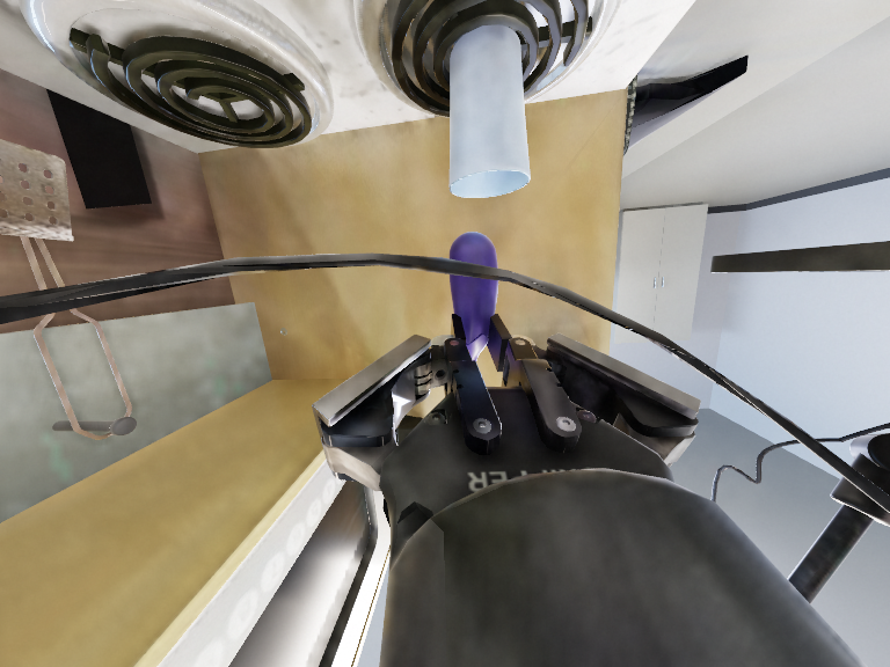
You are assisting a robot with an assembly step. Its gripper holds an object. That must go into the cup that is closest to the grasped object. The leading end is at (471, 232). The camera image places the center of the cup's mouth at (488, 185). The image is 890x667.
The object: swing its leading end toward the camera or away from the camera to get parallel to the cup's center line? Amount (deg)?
Toward, 4.8°

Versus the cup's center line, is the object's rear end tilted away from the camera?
No

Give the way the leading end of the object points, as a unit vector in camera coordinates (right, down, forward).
[-0.06, -0.99, -0.13]

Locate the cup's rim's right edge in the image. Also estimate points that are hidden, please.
(528, 181)

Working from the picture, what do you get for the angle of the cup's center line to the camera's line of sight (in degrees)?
73.6°

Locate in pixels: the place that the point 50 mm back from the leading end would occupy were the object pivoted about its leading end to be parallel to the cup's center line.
(474, 310)

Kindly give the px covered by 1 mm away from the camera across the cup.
0.5

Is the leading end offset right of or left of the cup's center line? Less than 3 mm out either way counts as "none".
Left

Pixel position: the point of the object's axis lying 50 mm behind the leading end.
(474, 311)

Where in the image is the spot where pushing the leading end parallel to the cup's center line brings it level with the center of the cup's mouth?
(468, 187)
